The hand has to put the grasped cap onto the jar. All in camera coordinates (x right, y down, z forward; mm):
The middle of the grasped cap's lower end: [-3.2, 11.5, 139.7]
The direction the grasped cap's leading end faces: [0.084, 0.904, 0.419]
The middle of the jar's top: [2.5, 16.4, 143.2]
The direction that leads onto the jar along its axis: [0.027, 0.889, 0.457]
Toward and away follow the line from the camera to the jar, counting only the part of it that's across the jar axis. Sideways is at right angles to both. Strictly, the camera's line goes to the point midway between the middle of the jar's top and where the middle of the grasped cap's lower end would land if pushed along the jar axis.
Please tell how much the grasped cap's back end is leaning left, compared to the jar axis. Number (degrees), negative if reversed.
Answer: 3
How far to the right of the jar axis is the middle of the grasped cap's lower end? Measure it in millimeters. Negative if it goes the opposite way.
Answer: -6
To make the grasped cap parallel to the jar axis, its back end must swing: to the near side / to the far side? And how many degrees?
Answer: 2° to the near side
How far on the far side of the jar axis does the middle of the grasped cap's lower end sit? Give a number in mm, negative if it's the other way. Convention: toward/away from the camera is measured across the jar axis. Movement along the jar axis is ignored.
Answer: -1
